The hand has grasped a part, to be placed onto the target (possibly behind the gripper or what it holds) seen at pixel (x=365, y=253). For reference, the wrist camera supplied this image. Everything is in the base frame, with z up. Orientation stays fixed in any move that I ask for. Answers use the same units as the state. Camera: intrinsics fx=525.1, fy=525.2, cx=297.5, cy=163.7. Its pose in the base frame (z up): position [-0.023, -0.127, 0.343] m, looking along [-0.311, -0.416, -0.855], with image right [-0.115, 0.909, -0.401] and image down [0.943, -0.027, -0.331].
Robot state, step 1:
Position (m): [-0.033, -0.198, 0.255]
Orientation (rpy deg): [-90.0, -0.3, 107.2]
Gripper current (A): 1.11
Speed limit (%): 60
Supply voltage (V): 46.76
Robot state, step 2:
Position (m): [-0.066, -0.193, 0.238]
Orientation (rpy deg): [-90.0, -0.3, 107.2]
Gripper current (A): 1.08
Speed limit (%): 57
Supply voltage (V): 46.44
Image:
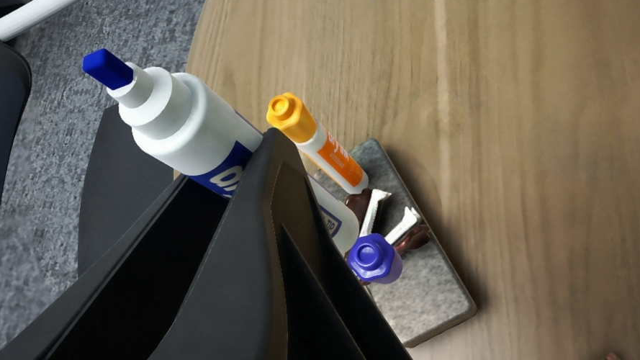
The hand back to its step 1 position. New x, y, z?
[-0.033, -0.198, 0.255]
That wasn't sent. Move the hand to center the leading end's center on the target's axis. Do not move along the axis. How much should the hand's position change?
[0.002, 0.001, 0.000]
